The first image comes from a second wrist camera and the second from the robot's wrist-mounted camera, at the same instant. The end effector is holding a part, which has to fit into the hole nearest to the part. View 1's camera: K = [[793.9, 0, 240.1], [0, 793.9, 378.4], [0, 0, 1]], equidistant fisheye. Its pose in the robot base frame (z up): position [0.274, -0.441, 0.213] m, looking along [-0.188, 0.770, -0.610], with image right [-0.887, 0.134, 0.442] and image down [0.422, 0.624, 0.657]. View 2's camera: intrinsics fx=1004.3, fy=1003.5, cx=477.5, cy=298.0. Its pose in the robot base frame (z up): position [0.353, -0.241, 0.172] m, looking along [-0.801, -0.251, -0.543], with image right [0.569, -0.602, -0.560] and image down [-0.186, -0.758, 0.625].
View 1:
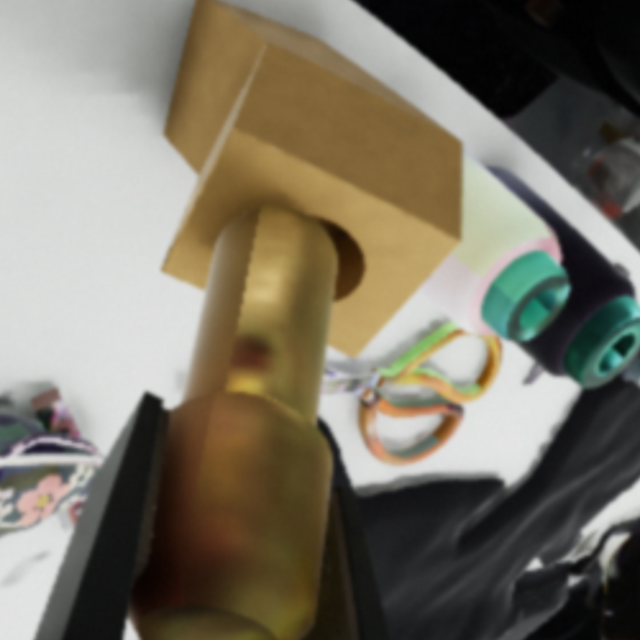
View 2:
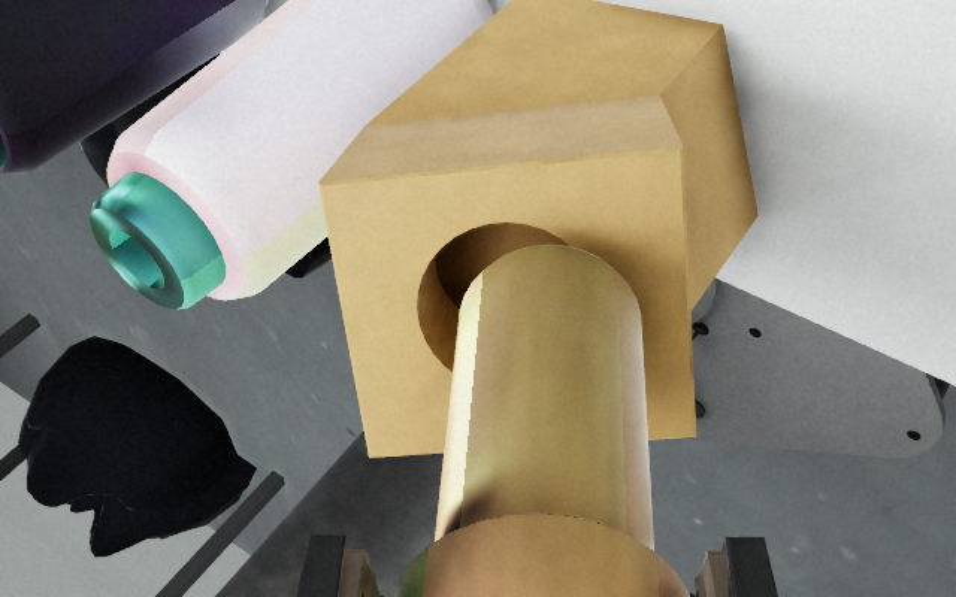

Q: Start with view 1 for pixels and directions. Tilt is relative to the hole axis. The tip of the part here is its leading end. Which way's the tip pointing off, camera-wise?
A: Away from the camera.
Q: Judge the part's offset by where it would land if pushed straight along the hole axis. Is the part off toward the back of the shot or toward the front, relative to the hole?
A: Toward the front
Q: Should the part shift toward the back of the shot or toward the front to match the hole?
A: Toward the back
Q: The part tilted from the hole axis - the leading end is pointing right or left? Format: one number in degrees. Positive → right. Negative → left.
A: -3
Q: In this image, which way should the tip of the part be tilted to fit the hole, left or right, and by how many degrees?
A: Right, 3 degrees
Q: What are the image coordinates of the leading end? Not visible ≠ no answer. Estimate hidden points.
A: (276, 255)
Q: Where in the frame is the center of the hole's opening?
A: (302, 261)
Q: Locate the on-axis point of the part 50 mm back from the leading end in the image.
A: (255, 383)
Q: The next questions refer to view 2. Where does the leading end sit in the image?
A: (549, 318)
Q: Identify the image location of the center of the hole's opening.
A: (507, 309)
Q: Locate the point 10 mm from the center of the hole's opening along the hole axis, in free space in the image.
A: (505, 331)
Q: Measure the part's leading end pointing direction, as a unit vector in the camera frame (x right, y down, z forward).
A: [0.07, -0.53, 0.85]
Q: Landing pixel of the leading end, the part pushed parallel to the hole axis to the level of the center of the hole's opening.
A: (549, 311)
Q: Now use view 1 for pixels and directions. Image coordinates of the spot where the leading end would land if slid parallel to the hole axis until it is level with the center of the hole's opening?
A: (278, 247)
